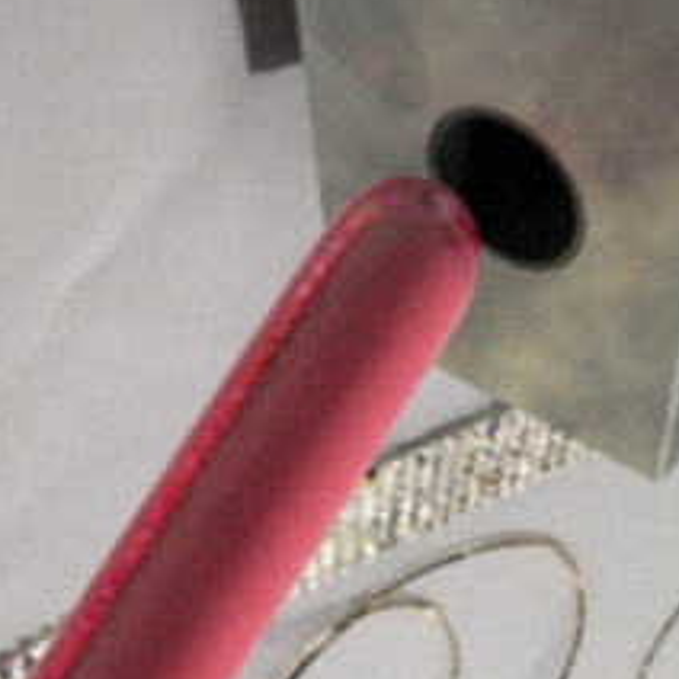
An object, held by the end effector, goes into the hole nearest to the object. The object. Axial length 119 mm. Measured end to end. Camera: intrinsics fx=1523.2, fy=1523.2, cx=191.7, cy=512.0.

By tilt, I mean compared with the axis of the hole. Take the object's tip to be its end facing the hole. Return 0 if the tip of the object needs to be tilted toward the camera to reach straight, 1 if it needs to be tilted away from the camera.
1

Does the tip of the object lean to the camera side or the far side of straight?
It leans to the camera side, by 8°.

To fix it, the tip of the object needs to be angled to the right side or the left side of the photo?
It needs to be angled to the right side.

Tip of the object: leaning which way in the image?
Left

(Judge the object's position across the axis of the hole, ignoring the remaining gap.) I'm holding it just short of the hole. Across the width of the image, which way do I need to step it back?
To the right.
